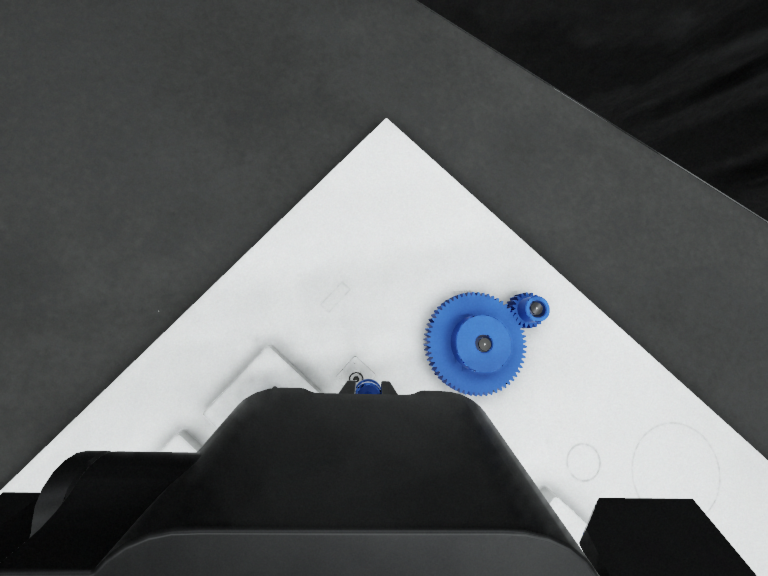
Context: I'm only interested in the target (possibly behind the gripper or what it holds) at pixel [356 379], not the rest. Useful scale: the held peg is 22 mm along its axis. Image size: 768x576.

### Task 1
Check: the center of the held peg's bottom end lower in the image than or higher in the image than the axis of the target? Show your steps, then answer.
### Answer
Leading end at x=368, y=392, target at x=356, y=379
Gap along the axis ≈ 16.1 mm
Pushed straight on, it lands at x=366, y=388
Its miss has a component of 8.6 px down in the image
Scale that way ≈ 1.84 px/mm
Offset = 8.6 / 1.84 = 4.7 mm
Answer: Lower
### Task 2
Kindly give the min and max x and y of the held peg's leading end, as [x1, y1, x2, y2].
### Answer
[354, 378, 382, 407]
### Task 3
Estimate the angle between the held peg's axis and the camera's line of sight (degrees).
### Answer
7°
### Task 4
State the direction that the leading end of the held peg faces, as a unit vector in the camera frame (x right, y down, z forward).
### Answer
[-0.04, 0.17, 0.99]
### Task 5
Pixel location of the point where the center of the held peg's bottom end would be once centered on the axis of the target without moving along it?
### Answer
x=356, y=383
